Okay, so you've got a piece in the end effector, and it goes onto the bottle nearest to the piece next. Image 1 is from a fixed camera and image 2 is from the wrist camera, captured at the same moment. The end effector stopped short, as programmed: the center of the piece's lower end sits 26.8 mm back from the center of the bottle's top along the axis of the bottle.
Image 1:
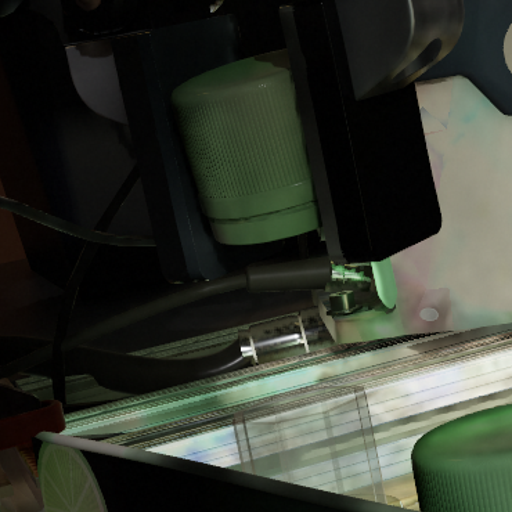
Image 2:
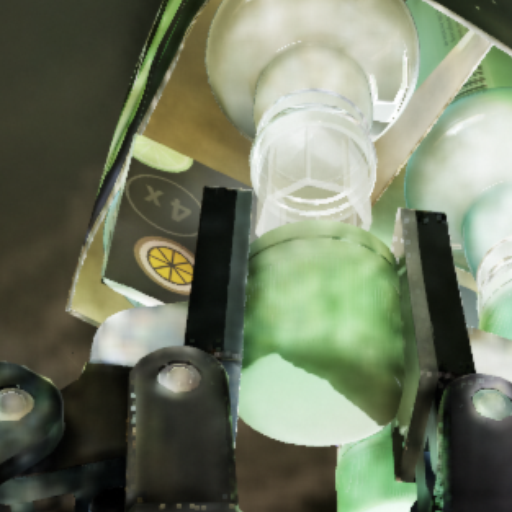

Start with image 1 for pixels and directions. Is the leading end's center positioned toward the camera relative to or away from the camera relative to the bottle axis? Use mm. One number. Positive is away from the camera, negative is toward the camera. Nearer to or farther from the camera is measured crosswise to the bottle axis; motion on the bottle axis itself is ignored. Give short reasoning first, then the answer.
Image 1: leading end at (296, 214), bottle at (299, 404)
Image 2: leading end at (318, 276), bottle at (313, 227)
Let g be the gap along the axis, d the offset away from image 1's camera, and s the offset to the right in image 1
s ≈ 5.0 mm
In image 1 it looks 27.7 mm out along the axis: 0.98 g + 0.2 d = 27.7
In image 2 it looks 7.6 mm out along the axis: 0.56 g - 0.72 d - 0.4 s = 7.6
Solving: g = 26.7 mm, d = 7.5 mm
So: +7.5
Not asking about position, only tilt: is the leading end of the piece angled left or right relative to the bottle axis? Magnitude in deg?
6° right
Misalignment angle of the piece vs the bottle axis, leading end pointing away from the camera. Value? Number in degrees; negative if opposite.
+9
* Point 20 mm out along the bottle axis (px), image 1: (272, 270)
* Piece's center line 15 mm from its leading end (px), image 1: (267, 119)
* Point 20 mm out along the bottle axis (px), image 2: (313, 296)
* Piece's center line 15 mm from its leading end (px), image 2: (317, 354)
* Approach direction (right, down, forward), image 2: [0.01, -0.57, 0.82]
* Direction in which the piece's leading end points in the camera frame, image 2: [0.02, -0.71, 0.71]
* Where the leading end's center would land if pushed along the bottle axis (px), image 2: (317, 183)
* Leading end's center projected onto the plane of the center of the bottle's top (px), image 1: (330, 387)
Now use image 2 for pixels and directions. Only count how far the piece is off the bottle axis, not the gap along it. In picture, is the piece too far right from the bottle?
Yes
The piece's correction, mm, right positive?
-0.7 mm
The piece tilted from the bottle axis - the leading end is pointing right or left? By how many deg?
1° right
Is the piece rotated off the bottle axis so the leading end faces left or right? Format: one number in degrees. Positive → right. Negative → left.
+1
